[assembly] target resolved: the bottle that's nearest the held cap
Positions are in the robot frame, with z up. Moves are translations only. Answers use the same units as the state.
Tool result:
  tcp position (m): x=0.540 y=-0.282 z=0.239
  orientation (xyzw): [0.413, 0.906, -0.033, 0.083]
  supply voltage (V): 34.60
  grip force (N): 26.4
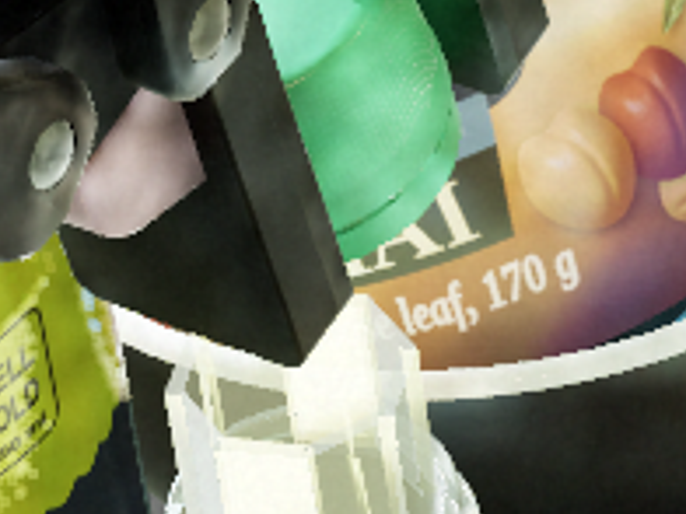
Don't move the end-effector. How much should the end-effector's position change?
x=0.000 y=0.000 z=0.000
